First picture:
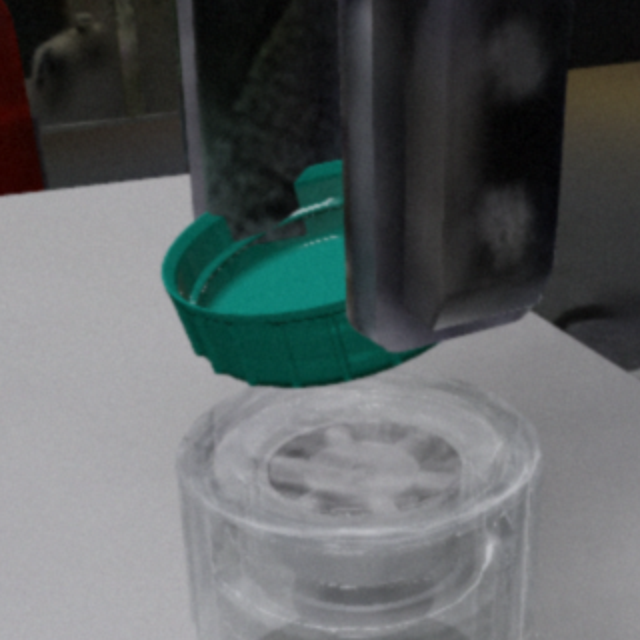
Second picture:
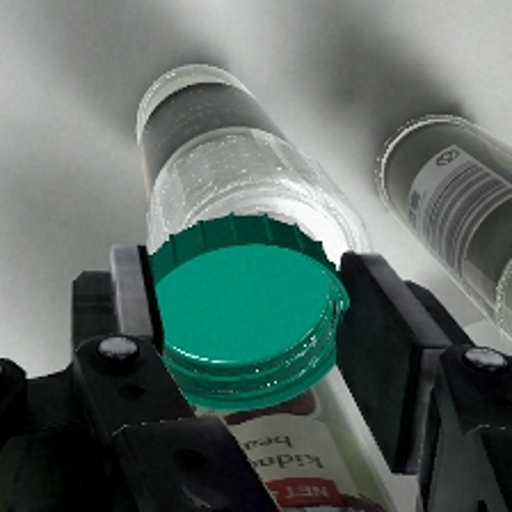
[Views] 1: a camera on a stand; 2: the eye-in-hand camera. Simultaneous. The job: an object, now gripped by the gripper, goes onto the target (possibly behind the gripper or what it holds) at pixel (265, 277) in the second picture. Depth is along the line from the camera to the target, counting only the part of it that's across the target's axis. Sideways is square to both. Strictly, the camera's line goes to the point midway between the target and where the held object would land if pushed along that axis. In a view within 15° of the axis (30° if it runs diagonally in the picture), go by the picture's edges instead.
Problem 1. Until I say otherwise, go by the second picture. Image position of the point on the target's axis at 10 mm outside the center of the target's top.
x=275, y=299

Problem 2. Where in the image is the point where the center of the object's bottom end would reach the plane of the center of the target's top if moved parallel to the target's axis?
x=224, y=263

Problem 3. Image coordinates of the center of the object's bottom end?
x=233, y=290

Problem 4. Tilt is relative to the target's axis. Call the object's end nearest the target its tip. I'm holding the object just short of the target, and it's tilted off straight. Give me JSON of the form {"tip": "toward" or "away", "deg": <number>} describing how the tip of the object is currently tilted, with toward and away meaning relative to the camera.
{"tip": "toward", "deg": 14}

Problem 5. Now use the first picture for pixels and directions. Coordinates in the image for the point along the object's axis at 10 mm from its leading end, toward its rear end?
x=324, y=239

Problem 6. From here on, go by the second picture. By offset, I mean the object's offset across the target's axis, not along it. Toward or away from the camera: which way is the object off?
Toward the camera

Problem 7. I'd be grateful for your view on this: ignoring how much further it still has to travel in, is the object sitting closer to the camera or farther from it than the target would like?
closer

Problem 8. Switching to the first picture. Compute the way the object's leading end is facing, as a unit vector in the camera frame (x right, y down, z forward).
[0.20, 0.79, 0.58]

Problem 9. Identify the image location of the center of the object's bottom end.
x=344, y=307

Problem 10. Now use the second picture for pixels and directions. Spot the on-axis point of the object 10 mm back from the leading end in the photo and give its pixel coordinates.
x=241, y=326

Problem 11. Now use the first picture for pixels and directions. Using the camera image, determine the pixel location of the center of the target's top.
x=361, y=428

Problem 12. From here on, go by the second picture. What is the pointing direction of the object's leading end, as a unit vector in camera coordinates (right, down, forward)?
[0.02, -0.52, 0.86]

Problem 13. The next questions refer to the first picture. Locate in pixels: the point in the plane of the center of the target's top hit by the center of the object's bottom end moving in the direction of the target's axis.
x=346, y=396

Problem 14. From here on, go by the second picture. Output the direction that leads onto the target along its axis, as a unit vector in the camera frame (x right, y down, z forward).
[0.02, -0.27, 0.96]

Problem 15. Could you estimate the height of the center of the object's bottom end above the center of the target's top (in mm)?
13.0

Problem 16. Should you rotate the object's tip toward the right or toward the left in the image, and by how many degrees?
Toward the left, 6°

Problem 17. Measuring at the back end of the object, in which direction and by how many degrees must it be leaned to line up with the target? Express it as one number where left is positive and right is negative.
-6°

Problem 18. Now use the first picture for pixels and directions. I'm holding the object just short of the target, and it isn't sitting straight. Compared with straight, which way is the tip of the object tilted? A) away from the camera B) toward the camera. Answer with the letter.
A

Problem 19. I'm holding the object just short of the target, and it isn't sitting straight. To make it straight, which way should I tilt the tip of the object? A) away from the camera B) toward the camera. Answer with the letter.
B
